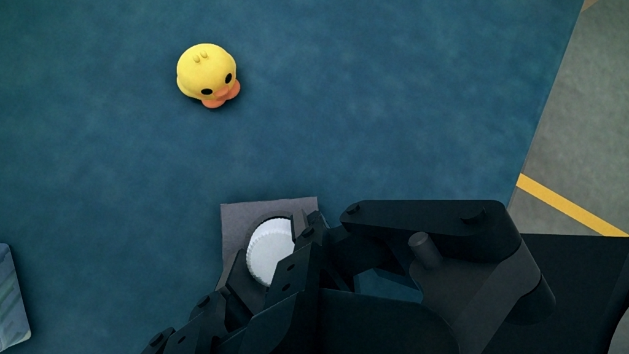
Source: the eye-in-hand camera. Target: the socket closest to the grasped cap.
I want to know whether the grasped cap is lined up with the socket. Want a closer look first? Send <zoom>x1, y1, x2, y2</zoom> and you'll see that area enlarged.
<zoom>240, 190, 340, 290</zoom>
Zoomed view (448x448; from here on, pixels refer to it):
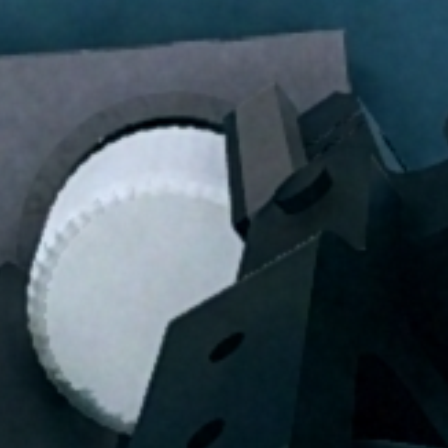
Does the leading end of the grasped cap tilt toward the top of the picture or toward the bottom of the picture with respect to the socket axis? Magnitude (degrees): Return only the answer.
17 degrees up
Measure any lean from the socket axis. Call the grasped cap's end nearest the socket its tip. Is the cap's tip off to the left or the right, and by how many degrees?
The right, 2°
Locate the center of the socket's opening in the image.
[174, 246]
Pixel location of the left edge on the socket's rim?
[40, 247]
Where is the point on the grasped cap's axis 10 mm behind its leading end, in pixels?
[172, 286]
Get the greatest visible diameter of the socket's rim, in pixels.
269
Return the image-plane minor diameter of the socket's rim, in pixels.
260
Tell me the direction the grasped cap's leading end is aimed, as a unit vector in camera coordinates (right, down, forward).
[-0.07, -0.15, 0.99]
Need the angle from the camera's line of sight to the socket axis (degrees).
3
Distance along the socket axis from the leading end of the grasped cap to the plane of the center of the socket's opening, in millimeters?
Can't tell exactly from nearly end-on: roughly 0 to 11 mm. A look from the side would settle it.
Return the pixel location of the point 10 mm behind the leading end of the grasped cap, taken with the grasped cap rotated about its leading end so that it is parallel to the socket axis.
[176, 259]
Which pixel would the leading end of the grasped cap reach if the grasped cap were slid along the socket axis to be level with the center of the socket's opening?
[175, 250]
